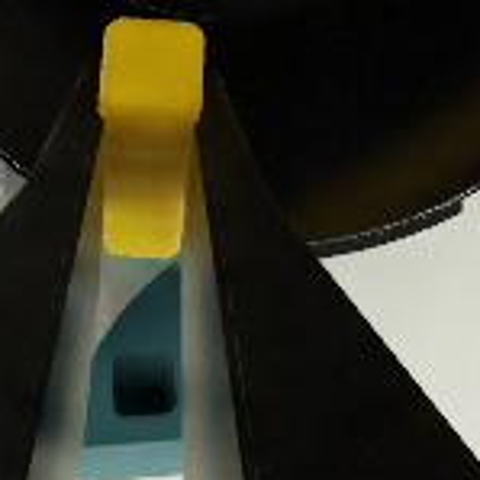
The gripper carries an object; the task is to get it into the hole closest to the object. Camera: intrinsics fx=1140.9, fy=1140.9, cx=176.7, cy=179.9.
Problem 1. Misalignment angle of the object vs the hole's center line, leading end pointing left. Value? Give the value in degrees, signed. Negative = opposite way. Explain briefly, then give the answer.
Leading end at (142, 226)
50 mm back along its center line: (149, 71)
If it were straight, that would be at (153, 53)
The difference has a component of 2.3 px left
At about 8.57 px/mm, that's 2.3 / 8.57 = 0.3 mm
Its back end leans asin(0.3 / 50) = 0° that way
=> 0

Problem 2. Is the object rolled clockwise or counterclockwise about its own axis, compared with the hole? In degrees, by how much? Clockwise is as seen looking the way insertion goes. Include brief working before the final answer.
Across its leading end, its midline runs from (108, 223) to (175, 228)
Matched to the hole, that would run from (108, 228) to (175, 223)
So it's rolled about 8° clockwise
=> Clockwise, 8°

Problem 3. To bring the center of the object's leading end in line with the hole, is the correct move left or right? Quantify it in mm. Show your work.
Leading end at (142, 226), hole at (143, 384)
Gap along the axis ≈ 81.2 mm
Pushed straight in, it lands at (132, 375)
Its miss has a component of 12.3 px left
Scale that way ≈ 4.55 px/mm
Offset = 12.3 / 4.55 = 2.7 mm
=> Right, 2.7 mm

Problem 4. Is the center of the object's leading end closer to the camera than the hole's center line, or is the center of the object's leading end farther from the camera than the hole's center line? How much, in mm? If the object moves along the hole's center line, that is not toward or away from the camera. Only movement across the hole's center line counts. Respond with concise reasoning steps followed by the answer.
Leading end at (142, 226), hole at (143, 384)
Gap along the axis ≈ 81.2 mm
Pushed straight in, it lands at (132, 375)
Its miss has a component of 8.2 px farther from the camera
Scale that way ≈ 4.43 px/mm
Offset = 8.2 / 4.43 = 1.9 mm
=> Farther, 1.9 mm

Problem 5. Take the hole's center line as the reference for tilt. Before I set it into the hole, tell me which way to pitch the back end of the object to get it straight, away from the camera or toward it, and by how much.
Away from the camera by 3°

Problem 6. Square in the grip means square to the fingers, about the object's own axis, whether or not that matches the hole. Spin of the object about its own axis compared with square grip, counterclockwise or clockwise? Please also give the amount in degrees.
Clockwise, 1°

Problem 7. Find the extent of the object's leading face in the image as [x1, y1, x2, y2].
[105, 190, 177, 262]

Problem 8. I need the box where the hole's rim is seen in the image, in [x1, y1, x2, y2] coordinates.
[110, 351, 177, 417]

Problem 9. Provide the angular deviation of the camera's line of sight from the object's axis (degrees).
21°

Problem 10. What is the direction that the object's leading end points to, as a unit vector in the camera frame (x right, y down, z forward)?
[-0.05, 0.40, 0.92]

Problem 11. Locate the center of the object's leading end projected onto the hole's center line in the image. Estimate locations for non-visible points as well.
(158, 238)

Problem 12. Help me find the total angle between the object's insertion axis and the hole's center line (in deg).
3°
